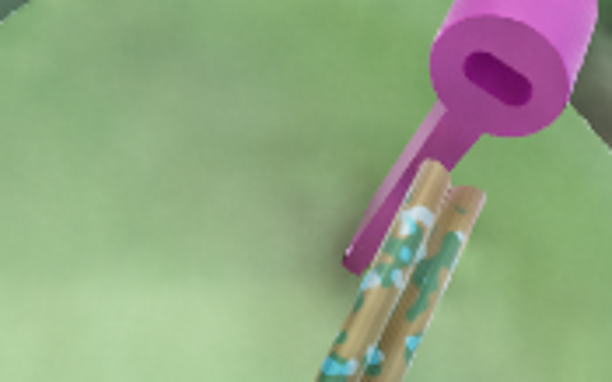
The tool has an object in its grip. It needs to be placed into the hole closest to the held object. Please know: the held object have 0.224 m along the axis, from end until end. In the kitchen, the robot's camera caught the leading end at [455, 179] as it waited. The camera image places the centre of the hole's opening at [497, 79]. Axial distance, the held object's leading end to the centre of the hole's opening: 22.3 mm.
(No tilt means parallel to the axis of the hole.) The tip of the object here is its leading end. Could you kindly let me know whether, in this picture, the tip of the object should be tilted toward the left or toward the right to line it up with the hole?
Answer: The tip should be tilted toward the left.
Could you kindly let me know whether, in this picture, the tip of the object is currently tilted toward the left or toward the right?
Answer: The tip is tilted toward the right.
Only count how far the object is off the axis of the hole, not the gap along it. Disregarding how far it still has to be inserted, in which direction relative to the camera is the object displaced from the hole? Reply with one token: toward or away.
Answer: away
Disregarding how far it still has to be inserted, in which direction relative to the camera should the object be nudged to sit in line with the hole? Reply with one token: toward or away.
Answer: toward
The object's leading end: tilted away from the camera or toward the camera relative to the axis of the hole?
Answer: Toward
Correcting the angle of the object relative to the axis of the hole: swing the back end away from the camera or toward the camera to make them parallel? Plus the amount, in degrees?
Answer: Toward, 9°
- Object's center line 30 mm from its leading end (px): [394, 306]
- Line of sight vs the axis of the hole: 39°
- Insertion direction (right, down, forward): [0.31, -0.80, 0.52]
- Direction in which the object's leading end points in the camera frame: [0.38, -0.84, 0.38]
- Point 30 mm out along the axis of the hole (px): [454, 184]
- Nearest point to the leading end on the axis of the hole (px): [466, 155]
